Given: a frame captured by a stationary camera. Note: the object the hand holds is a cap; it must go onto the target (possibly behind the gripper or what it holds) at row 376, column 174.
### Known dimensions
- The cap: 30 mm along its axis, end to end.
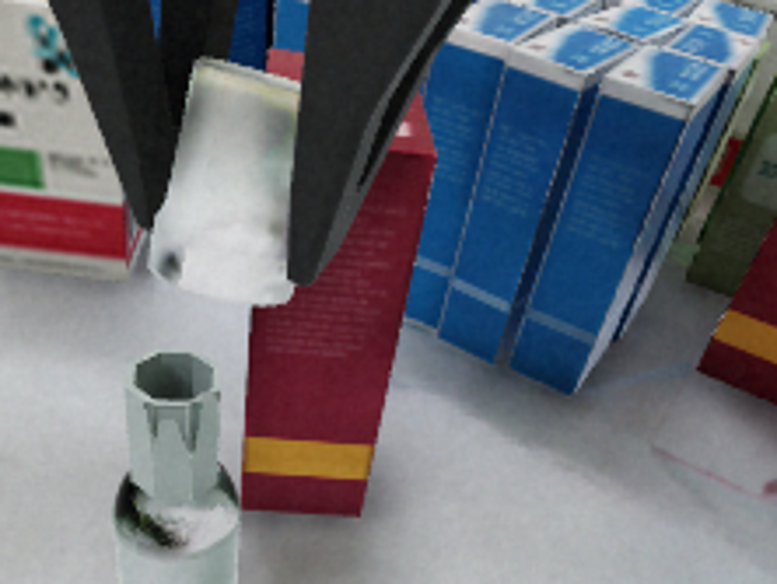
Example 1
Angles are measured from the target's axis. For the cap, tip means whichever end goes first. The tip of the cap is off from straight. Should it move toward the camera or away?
away
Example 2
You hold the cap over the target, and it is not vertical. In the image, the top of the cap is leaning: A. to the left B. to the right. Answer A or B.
B
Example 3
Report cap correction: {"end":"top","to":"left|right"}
{"end":"top","to":"left"}
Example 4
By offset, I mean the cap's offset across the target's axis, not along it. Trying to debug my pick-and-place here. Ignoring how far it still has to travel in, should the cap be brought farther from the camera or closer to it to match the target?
Farther
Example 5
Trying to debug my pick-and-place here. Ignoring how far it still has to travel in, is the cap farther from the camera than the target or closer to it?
Closer
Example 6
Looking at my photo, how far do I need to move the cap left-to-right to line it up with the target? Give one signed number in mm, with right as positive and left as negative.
-7.6 mm
